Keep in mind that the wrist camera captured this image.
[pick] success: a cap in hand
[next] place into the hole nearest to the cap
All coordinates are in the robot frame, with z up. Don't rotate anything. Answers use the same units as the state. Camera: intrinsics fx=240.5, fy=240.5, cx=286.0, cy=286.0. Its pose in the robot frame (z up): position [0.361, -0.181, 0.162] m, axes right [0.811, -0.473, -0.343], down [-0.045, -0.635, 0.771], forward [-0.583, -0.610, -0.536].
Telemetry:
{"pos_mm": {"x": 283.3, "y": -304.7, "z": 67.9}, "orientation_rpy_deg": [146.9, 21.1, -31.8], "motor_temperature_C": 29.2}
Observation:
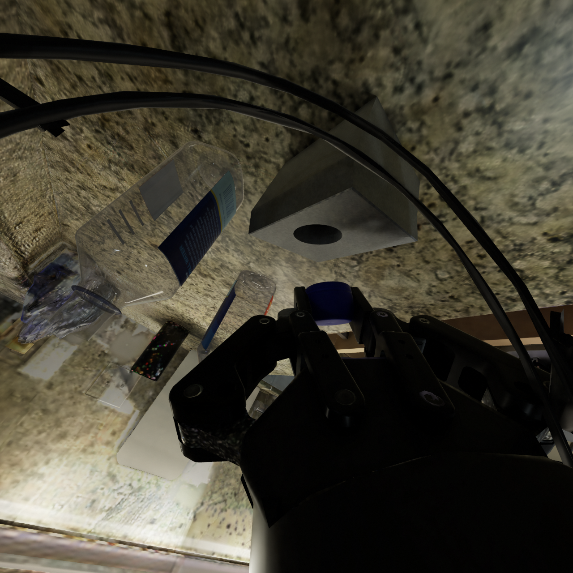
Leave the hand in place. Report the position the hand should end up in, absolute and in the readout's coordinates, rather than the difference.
{"x": 283.3, "y": -304.7, "z": 67.9}
